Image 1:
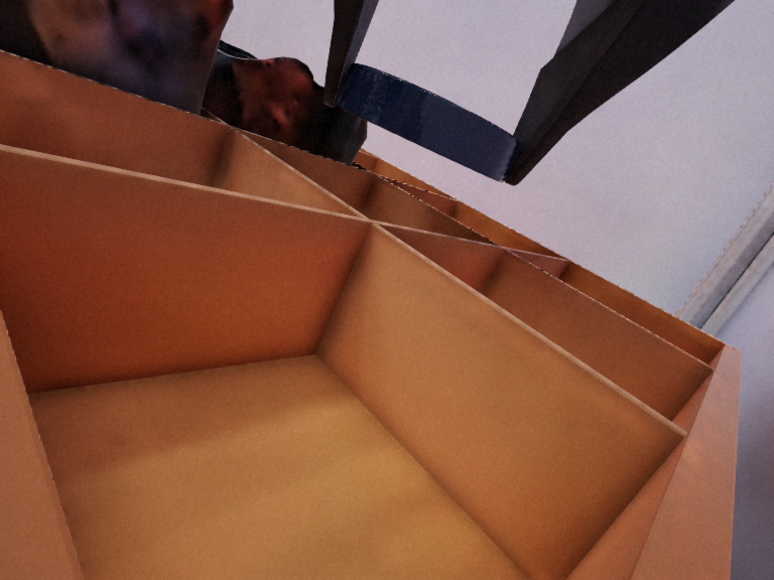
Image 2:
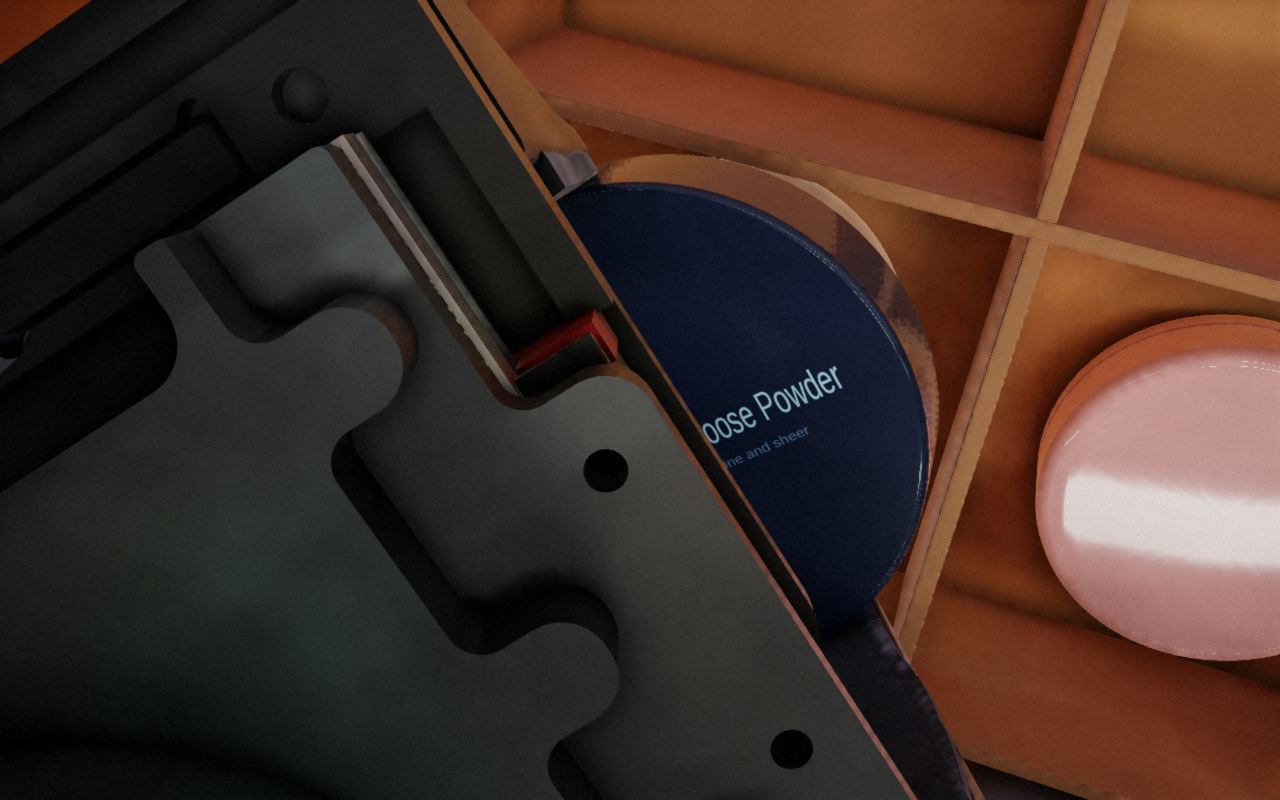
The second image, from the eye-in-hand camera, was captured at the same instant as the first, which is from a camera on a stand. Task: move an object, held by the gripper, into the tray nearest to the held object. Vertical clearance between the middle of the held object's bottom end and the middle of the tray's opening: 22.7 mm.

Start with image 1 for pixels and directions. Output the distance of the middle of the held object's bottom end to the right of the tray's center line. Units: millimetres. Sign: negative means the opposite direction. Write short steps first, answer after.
Leading end at [420, 144], tray at [375, 190]
Gap along the axis ≈ 22.7 mm
Pushed straight in, it lands at [394, 203]
Its miss has a component of 22.4 px to the right
Scale that way ≈ 2.61 px/mm
Offset = 22.4 / 2.61 = 8.6 mm
Final answer: 8.6

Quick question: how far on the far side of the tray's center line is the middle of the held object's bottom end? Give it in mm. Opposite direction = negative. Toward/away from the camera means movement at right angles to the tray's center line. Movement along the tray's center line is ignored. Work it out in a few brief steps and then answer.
Image 1: leading end at [420, 144], tray at [375, 190]
Image 2: leading end at [684, 400], tray at [676, 420]
Let g be the gap along the axis, d the offset away from image 1's camera, and s the offset to the right in image 1
s ≈ 8.6 mm
In image 1 it looks 20.8 mm out along the axis: 0.99 g + 0.13 d = 20.8
In image 2 it looks -2.7 mm out along the axis: 0.49 g + 0.75 d - 0.45 s = -2.7
Solving: g = 22.8 mm, d = -13.3 mm
Final answer: -13.3
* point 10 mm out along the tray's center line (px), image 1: [385, 166]
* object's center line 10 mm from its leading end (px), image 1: [432, 117]
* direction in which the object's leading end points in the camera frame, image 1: [-0.40, 0.86, 0.33]
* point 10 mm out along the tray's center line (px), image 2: [658, 449]
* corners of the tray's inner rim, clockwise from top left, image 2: [454, 89], [1032, 237], [875, 717], [402, 561]
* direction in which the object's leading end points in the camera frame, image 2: [0.28, -0.40, 0.87]
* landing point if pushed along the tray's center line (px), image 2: [725, 336]
